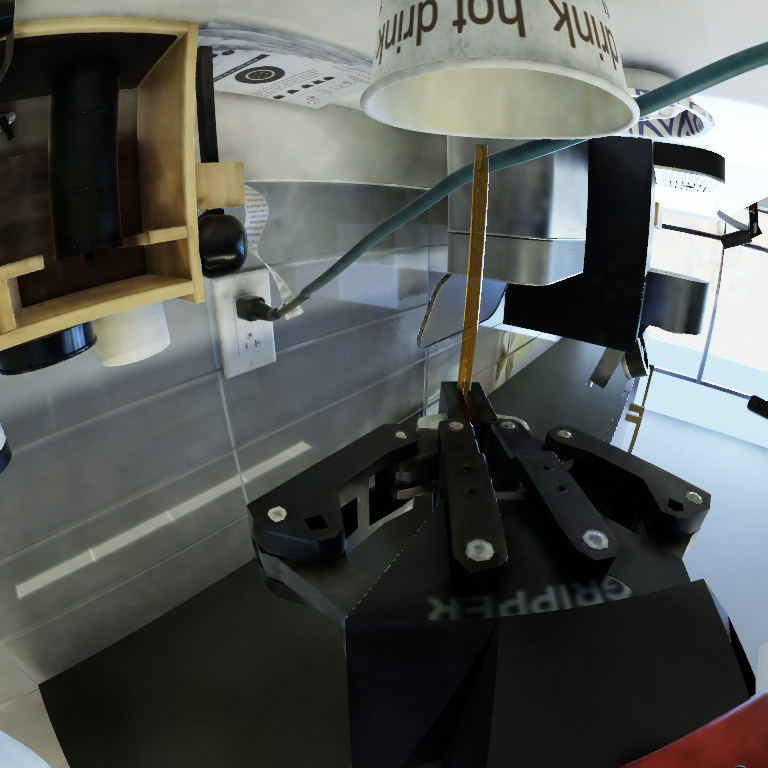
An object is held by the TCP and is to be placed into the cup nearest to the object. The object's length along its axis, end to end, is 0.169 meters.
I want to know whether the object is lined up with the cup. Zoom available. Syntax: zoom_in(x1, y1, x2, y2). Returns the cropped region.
zoom_in(300, 0, 750, 450)
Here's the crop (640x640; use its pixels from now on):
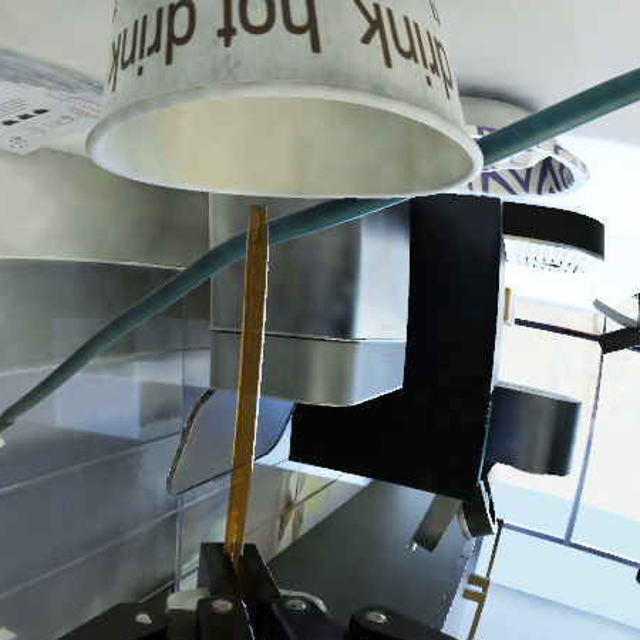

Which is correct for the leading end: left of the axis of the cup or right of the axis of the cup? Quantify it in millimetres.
left, 6.2 mm

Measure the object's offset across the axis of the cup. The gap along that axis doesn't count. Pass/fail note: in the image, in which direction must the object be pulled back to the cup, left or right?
Right
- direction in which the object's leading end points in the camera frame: [0.02, -0.91, -0.41]
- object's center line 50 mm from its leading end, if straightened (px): (255, 397)

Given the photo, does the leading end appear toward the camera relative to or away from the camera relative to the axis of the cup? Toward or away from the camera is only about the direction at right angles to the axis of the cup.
away

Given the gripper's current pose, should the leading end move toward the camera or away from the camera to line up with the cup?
toward
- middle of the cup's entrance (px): (284, 160)
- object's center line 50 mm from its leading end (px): (248, 397)

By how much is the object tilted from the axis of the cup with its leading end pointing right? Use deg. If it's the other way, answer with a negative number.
+2

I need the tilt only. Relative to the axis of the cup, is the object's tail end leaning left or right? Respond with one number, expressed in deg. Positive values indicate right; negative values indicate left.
-2
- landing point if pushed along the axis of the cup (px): (258, 171)
